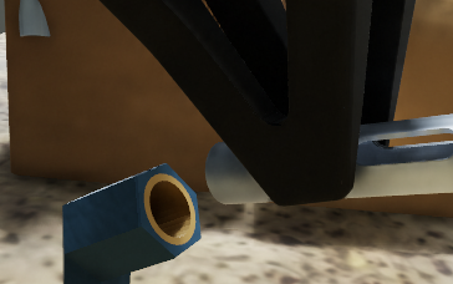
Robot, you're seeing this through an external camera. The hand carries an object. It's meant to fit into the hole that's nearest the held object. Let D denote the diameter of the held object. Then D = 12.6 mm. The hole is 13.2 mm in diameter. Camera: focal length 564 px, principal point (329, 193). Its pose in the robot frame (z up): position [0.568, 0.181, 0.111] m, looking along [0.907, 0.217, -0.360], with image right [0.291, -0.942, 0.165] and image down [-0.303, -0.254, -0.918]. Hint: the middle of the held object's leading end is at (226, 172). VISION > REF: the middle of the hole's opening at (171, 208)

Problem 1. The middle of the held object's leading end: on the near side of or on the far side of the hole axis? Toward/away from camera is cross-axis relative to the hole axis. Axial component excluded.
Near side
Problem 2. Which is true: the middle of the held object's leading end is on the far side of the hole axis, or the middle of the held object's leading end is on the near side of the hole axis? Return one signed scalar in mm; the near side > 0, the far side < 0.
5.7
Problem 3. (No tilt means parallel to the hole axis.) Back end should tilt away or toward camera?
away
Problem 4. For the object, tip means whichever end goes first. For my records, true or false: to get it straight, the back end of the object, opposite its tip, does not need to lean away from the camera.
False
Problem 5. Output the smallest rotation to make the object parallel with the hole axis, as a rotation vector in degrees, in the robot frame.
[-12, 5, 7]
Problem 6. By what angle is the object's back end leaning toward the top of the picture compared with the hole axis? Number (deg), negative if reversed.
-13
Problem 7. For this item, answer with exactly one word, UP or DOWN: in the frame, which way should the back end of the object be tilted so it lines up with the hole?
UP
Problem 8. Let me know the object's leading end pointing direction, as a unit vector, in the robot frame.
[0.15, 0.92, -0.36]
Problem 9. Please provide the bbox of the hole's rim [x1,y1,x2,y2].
[149, 180, 190, 237]
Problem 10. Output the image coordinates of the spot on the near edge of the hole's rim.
(152, 216)
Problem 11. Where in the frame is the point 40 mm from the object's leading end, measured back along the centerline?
(417, 156)
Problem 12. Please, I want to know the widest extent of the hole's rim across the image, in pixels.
59 px
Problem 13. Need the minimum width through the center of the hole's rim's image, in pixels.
37 px
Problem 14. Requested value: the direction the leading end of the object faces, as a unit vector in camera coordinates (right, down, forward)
[-0.88, 0.05, 0.47]
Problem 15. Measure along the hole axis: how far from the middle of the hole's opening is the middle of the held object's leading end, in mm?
20.0 mm
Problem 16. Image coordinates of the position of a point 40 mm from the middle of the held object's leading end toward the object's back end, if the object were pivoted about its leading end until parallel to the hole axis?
(413, 102)
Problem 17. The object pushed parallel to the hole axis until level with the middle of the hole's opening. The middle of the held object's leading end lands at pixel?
(150, 201)
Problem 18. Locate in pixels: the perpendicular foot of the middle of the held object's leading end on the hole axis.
(244, 182)
